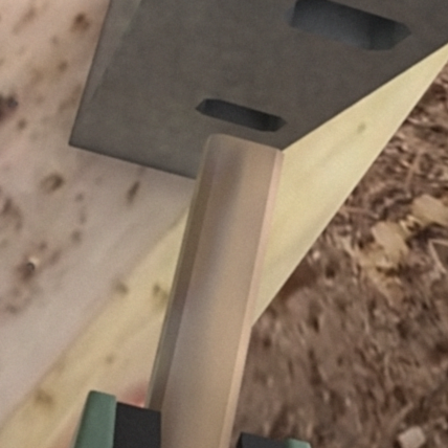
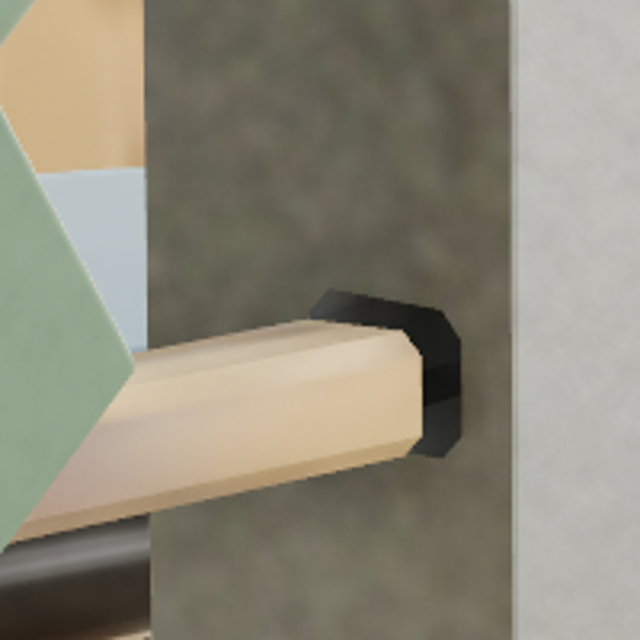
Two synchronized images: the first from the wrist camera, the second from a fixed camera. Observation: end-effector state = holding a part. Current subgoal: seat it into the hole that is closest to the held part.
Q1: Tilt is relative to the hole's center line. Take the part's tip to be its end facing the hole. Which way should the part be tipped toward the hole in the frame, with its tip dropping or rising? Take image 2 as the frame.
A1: rising

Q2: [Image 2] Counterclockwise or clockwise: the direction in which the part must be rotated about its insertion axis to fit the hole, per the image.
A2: clockwise

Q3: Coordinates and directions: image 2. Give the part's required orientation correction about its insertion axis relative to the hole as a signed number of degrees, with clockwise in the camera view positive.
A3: 3°

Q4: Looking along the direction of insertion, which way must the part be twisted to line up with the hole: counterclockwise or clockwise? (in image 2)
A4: clockwise

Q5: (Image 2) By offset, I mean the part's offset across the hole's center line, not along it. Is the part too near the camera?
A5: Yes
